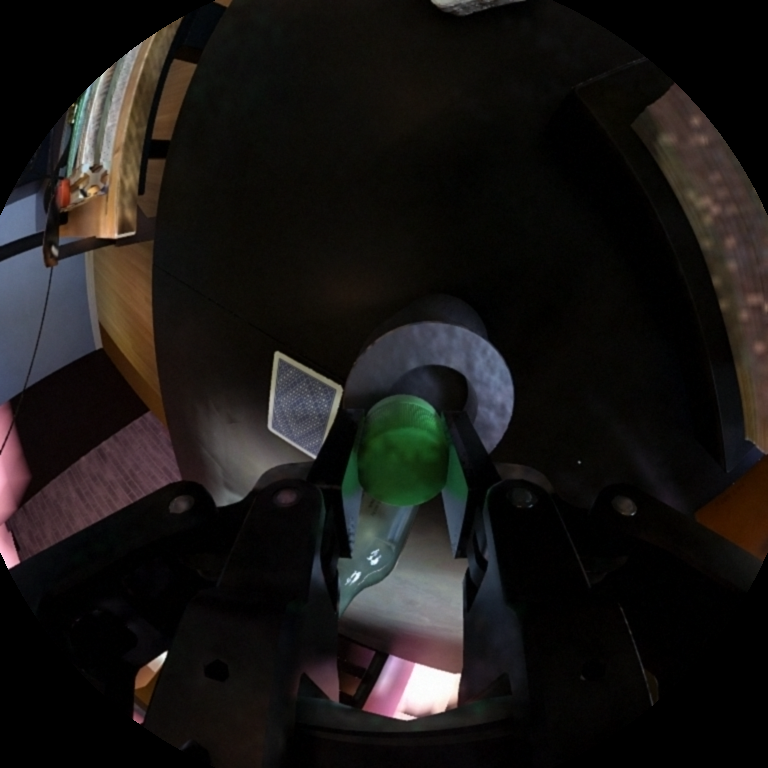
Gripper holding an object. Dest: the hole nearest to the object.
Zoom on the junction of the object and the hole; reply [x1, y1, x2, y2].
[230, 210, 510, 490]
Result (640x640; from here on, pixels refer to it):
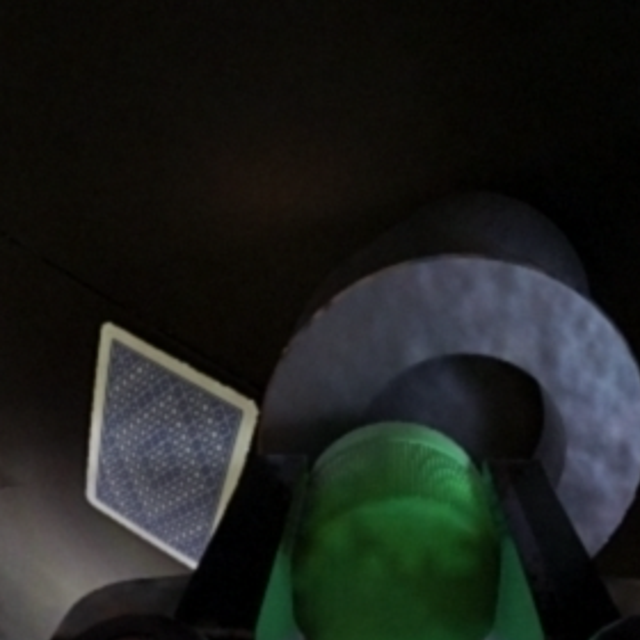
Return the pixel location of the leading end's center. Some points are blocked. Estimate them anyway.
(393, 504)
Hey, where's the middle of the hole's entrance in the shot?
(460, 459)
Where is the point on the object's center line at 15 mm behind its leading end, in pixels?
(395, 562)
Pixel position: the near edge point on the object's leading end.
(378, 421)
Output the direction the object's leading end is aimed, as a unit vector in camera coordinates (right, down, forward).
[0.04, -0.31, 0.95]
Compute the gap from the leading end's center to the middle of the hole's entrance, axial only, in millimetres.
2.9 mm
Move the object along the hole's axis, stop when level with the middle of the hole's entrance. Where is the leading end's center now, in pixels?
(393, 495)
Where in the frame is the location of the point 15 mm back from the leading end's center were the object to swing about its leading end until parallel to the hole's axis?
(396, 565)
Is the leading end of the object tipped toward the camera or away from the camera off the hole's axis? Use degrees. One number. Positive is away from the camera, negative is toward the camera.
+1.7
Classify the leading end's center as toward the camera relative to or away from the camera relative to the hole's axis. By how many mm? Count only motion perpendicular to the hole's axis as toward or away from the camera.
away, 4.0 mm
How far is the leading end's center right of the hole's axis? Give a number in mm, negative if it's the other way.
-10.2
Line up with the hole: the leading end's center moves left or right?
right
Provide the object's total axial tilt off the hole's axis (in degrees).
1.8°
